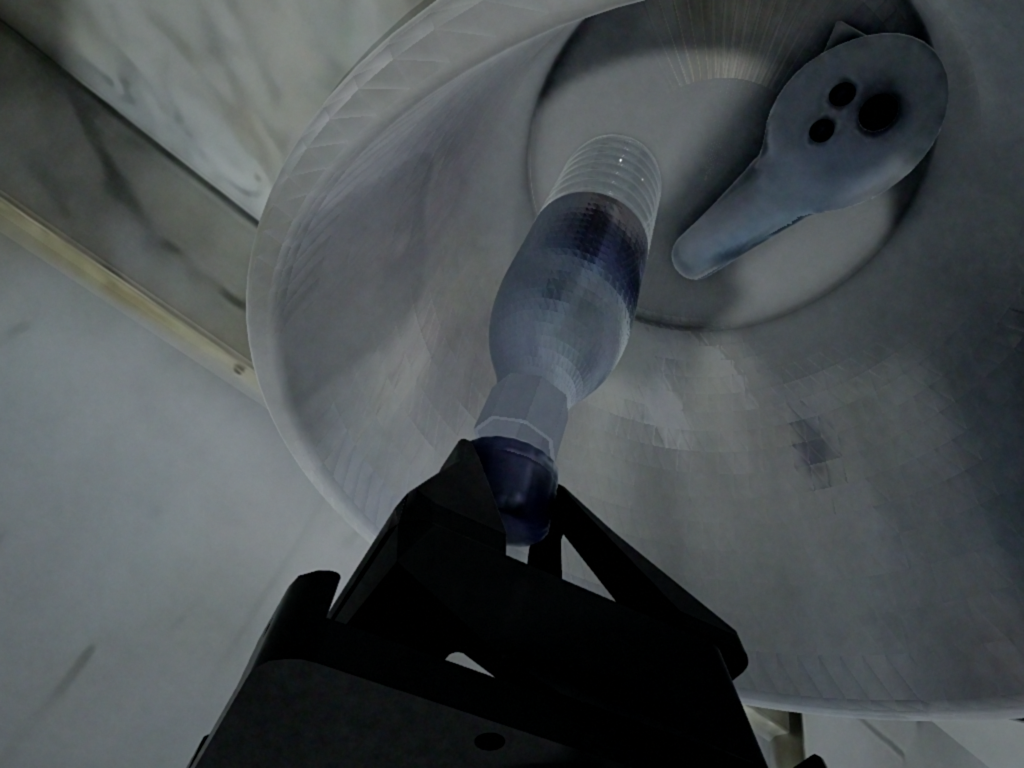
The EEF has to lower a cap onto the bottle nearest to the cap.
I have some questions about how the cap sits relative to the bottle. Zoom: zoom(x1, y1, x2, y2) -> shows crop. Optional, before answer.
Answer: zoom(460, 390, 600, 530)
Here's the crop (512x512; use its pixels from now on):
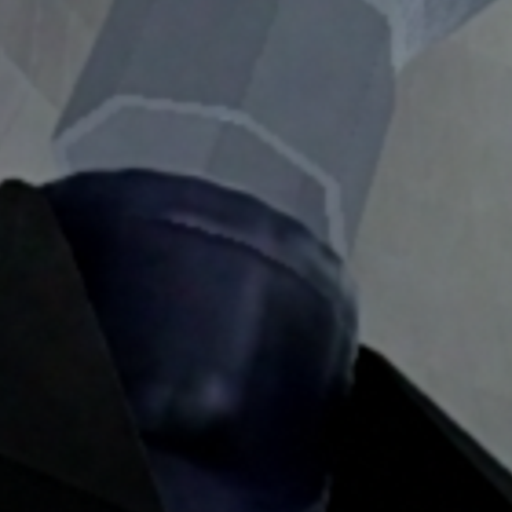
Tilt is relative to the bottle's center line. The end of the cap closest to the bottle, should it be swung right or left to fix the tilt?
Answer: It should be swung right.
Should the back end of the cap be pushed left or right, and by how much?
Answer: Left, 5°
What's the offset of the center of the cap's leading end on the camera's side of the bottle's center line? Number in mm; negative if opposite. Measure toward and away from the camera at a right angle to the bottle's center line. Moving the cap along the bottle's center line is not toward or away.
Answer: -5.4
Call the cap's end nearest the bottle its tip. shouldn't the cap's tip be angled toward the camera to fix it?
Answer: no
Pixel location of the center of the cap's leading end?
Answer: [183, 260]
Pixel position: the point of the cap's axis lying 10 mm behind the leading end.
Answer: [158, 355]
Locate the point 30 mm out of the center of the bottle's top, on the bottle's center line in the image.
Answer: [95, 484]
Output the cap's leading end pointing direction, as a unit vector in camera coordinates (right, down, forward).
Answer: [0.22, -0.75, 0.62]
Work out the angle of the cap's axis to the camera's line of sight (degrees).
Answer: 60
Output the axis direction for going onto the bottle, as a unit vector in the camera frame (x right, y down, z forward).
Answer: [0.29, -0.68, 0.67]
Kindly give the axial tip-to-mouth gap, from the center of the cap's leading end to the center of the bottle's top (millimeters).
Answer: 2.9
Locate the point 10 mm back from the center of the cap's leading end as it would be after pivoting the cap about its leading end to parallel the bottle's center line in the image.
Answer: [150, 348]
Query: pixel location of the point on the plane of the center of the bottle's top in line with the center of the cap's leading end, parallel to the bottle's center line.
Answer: [192, 236]
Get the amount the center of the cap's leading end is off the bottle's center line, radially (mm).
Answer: 5.4
